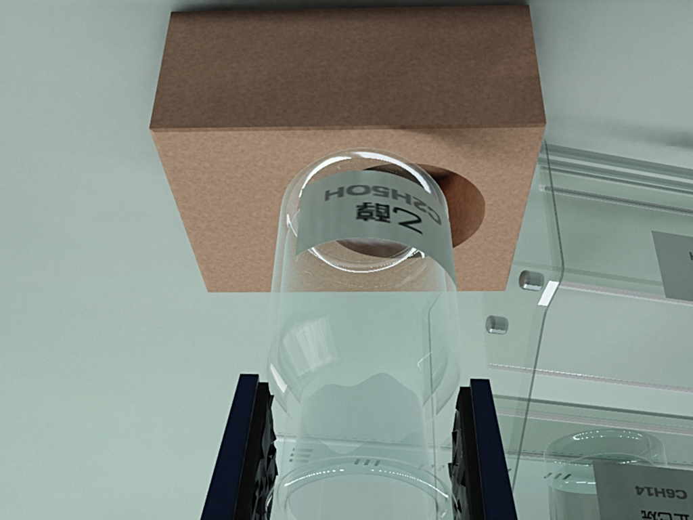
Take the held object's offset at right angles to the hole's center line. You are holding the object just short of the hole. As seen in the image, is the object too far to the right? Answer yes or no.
No
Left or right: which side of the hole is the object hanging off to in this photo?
left
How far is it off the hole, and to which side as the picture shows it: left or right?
10.5 mm to the left
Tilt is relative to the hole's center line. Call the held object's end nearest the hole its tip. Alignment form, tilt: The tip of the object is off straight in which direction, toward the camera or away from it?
The tip is off straight by 14.7° away from the camera.
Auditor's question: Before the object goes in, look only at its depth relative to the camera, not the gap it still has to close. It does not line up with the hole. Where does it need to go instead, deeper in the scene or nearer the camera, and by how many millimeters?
Deeper in the scene, 8.7 mm
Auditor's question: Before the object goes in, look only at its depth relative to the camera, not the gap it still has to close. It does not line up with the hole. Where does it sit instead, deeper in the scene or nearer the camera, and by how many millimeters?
Nearer the camera, 8.7 mm
